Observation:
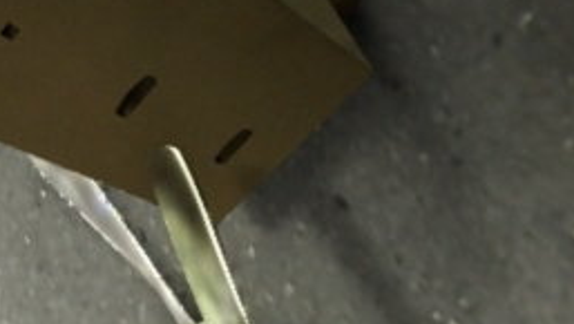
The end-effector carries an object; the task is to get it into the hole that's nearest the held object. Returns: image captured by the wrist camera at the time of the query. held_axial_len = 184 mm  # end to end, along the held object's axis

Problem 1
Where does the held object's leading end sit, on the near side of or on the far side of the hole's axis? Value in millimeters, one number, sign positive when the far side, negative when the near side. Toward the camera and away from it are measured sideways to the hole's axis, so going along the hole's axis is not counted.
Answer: +4.4

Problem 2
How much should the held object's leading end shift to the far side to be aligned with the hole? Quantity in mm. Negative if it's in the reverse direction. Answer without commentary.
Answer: -4.4

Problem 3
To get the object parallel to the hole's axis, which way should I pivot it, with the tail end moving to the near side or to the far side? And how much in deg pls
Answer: Far side, 7.5°

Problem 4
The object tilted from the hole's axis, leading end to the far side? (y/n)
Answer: Yes

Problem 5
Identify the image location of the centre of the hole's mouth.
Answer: (135,96)

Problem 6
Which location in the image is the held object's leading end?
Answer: (159,153)

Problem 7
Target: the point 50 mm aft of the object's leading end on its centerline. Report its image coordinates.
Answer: (223,303)

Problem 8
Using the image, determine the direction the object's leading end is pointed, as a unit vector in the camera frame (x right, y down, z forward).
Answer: [-0.33, -0.74, 0.58]

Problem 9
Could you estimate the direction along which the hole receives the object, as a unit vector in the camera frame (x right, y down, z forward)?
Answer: [-0.36, -0.80, 0.47]

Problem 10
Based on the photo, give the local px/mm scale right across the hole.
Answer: 4.2

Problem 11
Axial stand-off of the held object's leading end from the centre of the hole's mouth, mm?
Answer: 15.4 mm

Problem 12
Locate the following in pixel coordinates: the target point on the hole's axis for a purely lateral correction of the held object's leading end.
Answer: (154,140)

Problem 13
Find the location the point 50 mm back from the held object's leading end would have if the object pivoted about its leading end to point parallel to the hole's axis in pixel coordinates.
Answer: (232,319)

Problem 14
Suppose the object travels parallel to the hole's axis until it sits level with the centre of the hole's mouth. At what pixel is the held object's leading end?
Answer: (140,109)
